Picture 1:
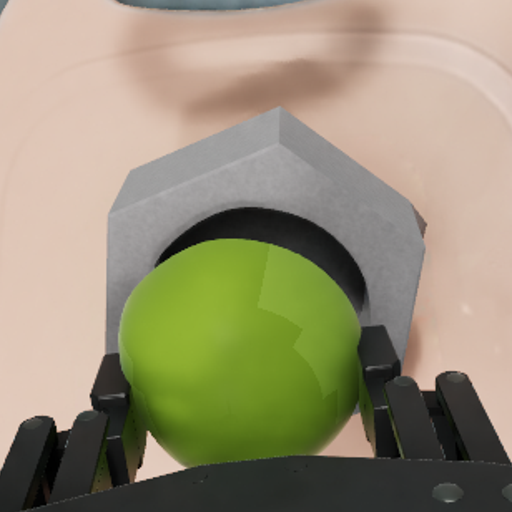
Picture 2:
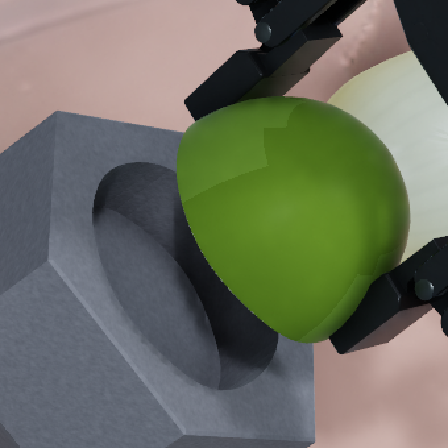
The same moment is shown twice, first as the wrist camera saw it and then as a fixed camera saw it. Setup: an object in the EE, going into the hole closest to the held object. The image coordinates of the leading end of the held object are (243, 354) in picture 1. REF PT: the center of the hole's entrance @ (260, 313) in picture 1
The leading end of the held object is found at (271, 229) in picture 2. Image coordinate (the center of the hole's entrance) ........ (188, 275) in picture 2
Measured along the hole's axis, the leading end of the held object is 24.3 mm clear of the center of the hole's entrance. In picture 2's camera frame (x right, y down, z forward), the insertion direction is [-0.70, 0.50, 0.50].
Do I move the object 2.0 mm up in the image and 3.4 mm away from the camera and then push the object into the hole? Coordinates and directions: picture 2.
Yes. It's already straight, so go ahead.
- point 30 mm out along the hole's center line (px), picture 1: (256, 377)
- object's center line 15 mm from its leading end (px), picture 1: (239, 389)
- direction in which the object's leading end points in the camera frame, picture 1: [-0.03, -0.43, 0.90]
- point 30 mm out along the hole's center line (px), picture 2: (292, 202)
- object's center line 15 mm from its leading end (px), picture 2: (323, 191)
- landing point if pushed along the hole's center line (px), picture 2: (187, 288)
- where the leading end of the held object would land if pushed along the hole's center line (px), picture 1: (248, 304)
